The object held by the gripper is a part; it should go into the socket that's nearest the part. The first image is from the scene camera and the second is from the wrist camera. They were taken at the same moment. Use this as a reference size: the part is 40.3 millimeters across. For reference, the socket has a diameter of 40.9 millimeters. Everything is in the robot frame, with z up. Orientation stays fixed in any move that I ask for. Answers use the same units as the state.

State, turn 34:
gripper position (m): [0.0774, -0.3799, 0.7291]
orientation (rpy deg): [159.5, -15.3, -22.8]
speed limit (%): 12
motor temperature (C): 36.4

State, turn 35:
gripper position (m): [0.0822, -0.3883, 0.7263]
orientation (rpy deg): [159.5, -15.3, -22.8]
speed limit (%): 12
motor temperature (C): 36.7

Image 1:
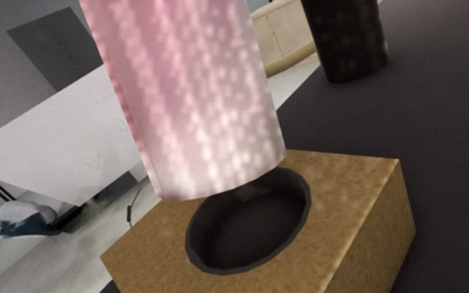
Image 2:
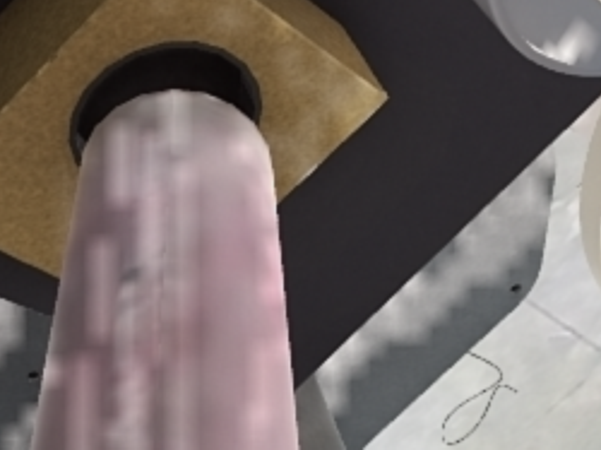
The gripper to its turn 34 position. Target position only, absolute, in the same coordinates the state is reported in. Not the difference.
[0.0774, -0.3799, 0.7291]
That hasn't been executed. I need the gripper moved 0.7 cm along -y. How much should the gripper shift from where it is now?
[0.0000, -0.0070, 0.0000]
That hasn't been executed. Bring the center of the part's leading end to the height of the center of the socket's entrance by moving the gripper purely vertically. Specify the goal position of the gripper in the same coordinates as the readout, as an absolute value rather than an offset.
[0.0822, -0.3883, 0.7089]
